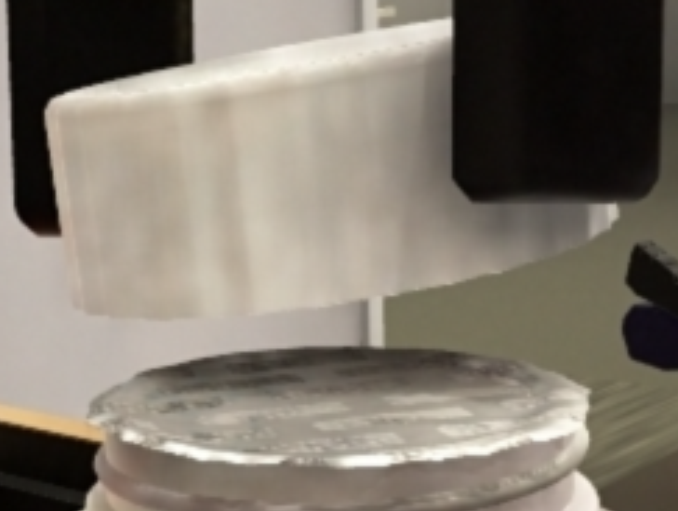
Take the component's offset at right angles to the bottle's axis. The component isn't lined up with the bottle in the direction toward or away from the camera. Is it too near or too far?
Too far
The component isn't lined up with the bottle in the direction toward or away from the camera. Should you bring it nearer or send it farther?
Nearer
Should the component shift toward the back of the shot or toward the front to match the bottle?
Toward the front
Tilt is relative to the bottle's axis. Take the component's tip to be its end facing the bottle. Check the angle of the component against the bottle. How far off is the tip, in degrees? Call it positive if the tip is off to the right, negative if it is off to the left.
+7°
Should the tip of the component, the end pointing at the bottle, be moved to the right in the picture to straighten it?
No
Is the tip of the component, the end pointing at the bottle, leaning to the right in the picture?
Yes
